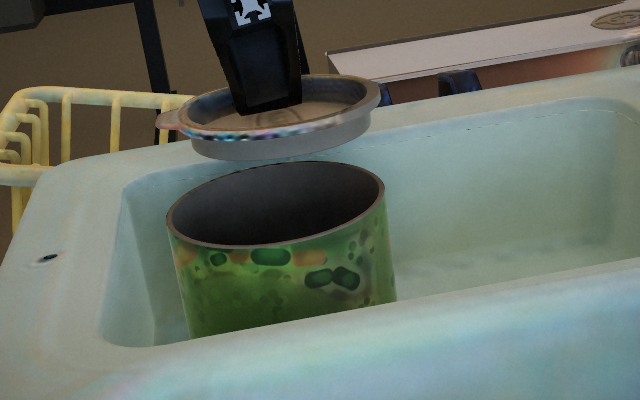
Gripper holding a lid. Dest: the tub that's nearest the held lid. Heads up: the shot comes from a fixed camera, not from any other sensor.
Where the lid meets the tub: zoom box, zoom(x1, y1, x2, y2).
zoom(130, 20, 460, 350)
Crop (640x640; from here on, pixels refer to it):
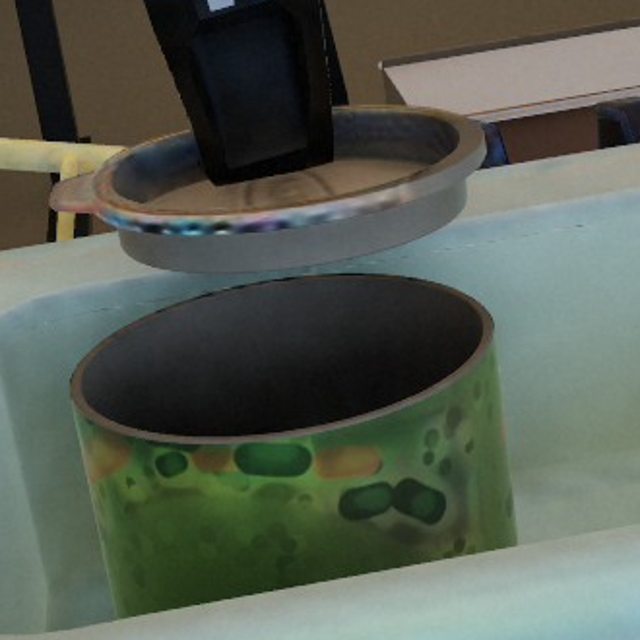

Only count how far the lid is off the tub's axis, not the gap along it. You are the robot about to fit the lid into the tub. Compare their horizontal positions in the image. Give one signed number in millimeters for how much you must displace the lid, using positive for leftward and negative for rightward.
+4.4 mm

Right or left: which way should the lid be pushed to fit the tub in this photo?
It should be pushed to the left.

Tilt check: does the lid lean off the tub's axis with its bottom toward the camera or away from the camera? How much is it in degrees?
Toward, 2.0°

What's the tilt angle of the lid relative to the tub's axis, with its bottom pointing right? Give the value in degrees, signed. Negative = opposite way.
-0.9

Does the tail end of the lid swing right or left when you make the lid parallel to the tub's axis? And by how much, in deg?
Left, 0.9°

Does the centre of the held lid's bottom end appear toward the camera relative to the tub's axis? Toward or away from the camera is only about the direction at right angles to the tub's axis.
No

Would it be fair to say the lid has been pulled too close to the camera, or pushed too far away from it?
pushed

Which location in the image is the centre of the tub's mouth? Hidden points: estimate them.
[281, 348]

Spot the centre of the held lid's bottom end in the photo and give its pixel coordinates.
[289, 216]

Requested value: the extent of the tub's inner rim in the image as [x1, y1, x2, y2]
[80, 275, 482, 436]

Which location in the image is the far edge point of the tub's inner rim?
[272, 282]

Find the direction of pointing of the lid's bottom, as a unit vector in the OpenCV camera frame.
[0.12, 0.93, 0.34]

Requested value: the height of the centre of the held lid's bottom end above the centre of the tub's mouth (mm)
11.4 mm

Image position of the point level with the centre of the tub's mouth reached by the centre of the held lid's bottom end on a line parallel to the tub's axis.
[300, 284]

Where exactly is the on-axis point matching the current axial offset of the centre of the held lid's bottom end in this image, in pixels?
[269, 275]
